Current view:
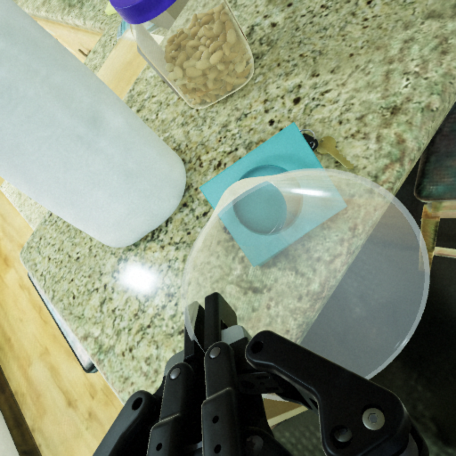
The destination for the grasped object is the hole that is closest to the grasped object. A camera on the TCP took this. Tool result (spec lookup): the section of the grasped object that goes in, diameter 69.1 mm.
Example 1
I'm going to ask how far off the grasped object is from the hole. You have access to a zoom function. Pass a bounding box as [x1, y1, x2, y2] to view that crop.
[160, 140, 350, 330]
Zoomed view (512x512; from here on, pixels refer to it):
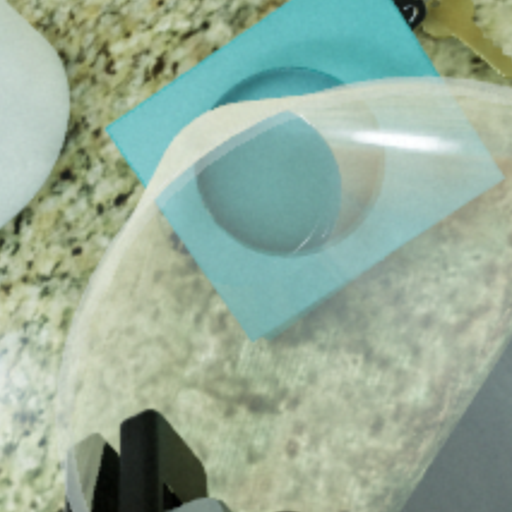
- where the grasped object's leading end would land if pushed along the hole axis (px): (246, 193)
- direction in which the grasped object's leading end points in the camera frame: [-0.06, -0.24, 0.97]
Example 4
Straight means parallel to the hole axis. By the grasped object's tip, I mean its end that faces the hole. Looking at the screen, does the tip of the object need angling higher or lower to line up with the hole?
Lower
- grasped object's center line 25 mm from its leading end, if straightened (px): (251, 201)
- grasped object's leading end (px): (246, 194)
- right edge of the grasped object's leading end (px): (332, 193)
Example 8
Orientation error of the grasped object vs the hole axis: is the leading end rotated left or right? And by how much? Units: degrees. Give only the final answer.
4 deg left
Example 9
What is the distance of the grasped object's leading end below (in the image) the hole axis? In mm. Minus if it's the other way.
11
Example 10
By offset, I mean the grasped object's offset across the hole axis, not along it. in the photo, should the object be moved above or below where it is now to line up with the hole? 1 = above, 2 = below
1
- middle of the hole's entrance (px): (289, 163)
